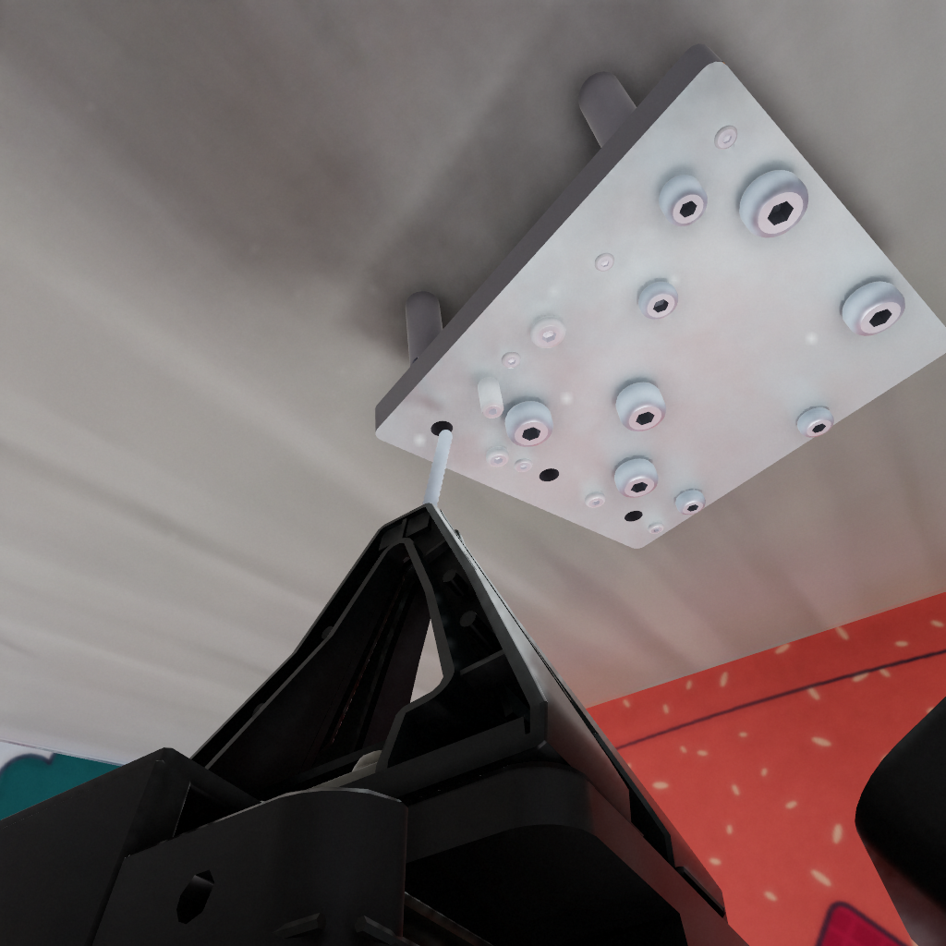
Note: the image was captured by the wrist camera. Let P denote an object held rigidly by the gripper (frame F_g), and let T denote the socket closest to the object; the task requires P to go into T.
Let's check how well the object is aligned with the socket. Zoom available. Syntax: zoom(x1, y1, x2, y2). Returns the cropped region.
zoom(360, 370, 540, 550)
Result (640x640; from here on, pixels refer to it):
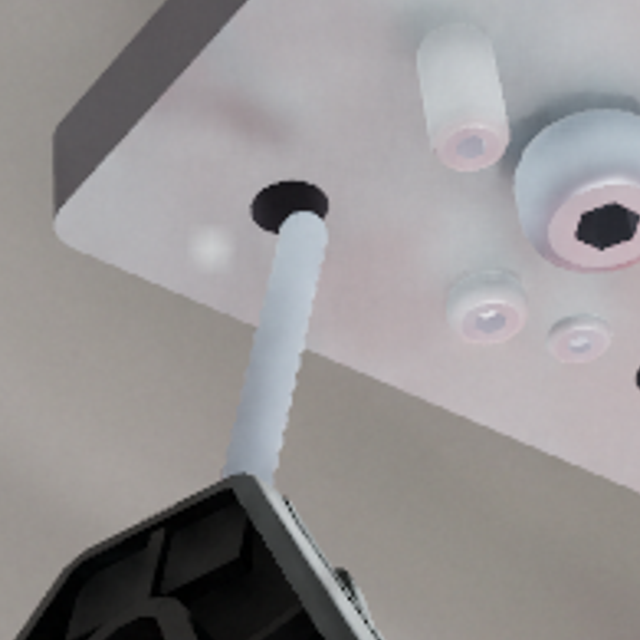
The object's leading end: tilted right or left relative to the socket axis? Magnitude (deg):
13° right
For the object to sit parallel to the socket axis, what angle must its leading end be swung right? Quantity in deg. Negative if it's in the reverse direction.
-13
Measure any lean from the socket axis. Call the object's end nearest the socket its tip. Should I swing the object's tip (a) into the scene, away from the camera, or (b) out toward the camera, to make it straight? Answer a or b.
b
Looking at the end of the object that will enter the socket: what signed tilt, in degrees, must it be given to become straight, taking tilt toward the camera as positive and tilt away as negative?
9°
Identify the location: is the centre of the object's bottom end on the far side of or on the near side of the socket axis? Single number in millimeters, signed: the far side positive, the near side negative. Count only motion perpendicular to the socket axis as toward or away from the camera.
-6.5
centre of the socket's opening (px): (289,208)
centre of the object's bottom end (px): (305,227)
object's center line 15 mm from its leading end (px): (272,368)
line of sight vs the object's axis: 40°
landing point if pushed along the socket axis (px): (295,146)
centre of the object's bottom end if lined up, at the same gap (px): (298,289)
